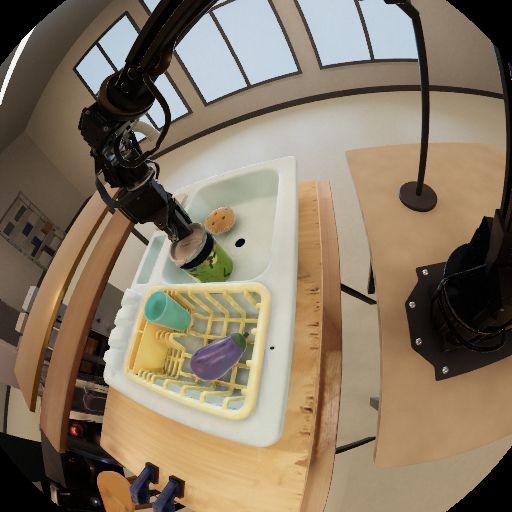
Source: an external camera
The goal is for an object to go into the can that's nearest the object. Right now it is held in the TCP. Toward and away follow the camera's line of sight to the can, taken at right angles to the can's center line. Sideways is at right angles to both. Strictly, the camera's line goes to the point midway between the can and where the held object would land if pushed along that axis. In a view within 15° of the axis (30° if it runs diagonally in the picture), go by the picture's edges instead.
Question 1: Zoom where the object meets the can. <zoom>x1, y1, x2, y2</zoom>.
<zoom>140, 200, 240, 300</zoom>
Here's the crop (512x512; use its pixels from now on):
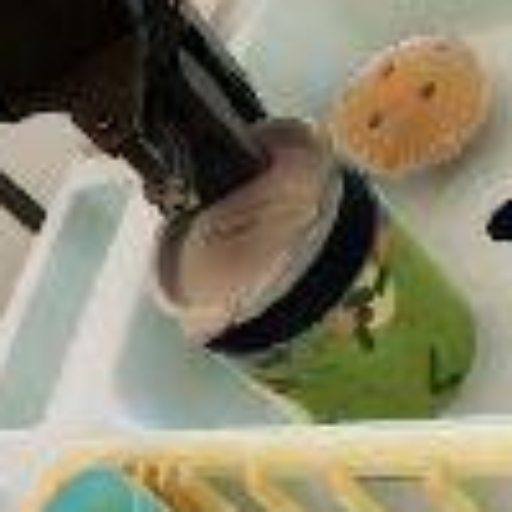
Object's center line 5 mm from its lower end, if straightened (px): (244, 222)
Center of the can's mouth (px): (280, 256)
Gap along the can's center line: 6.2 mm
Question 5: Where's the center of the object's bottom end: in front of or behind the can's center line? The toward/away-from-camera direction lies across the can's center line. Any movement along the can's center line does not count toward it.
Behind
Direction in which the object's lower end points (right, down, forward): [0.43, 0.51, 0.74]
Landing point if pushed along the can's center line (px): (268, 246)
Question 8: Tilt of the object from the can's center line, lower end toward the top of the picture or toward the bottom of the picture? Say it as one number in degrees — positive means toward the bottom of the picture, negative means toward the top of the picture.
-3
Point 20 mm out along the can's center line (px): (237, 212)
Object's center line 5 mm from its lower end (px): (243, 222)
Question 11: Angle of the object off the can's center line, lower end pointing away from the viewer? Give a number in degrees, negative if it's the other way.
-1
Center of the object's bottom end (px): (255, 233)
